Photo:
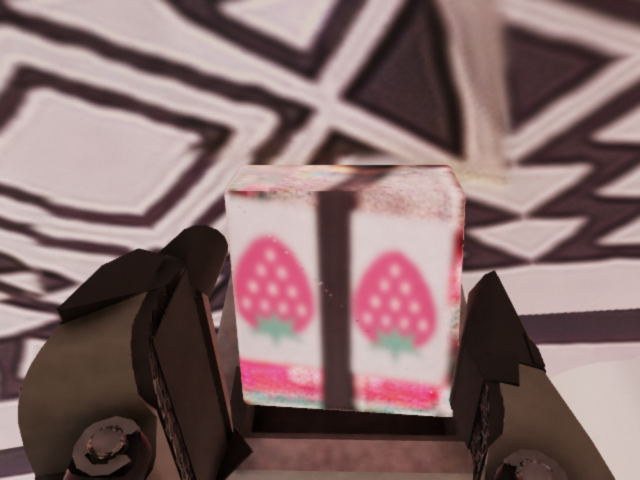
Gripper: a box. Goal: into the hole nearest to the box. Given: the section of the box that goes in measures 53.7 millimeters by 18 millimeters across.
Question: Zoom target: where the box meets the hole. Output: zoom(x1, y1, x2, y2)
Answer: zoom(220, 80, 580, 440)
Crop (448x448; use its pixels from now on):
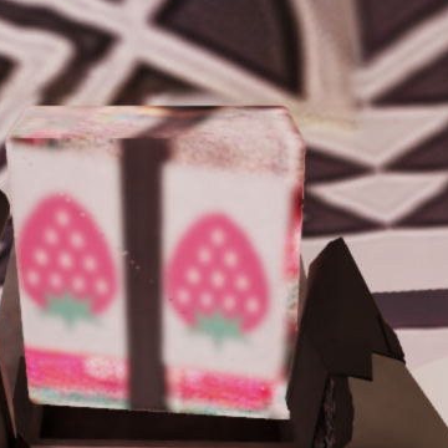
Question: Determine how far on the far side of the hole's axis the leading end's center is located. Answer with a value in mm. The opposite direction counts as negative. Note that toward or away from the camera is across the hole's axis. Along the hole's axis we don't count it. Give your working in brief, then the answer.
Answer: Leading end at (160, 384), hole at (160, 400)
Gap along the axis ≈ 5.6 mm
Pushed straight in, it lands at (159, 399)
Its miss has a component of 0.7 px further from the camera
Scale that way ≈ 3.97 px/mm
Offset = 0.7 / 3.97 = 0.2 mm
Final answer: 0.2
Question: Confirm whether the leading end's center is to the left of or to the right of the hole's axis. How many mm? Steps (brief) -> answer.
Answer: Leading end at (160, 384), hole at (160, 400)
Gap along the axis ≈ 5.6 mm
Pushed straight in, it lands at (159, 399)
Its miss has a component of 0.9 px to the left
Scale that way ≈ 4.62 px/mm
Offset = 0.9 / 4.62 = 0.2 mm
Final answer: Left, 0.2 mm
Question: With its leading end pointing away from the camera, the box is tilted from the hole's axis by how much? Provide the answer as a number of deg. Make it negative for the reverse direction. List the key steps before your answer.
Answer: Leading end at (160, 384)
50 mm back along its center line: (174, 165)
If it were straight, that would be at (164, 205)
The difference has a component of 48.8 px further from the camera
At about 3.6 px/mm, that's 48.8 / 3.6 = 13.6 mm
Its back end leans asin(13.6 / 50) = 16° that way, so its leading end points nearer to the camera
Final answer: -16
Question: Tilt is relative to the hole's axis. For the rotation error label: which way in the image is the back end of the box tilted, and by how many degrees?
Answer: Right, 2°
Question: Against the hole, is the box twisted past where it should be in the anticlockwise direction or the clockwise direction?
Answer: clockwise
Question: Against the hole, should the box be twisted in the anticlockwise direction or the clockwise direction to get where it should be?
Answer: anticlockwise
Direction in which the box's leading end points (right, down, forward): [-0.03, 0.91, 0.41]
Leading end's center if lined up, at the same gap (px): (160, 385)
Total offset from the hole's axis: 0.3 mm
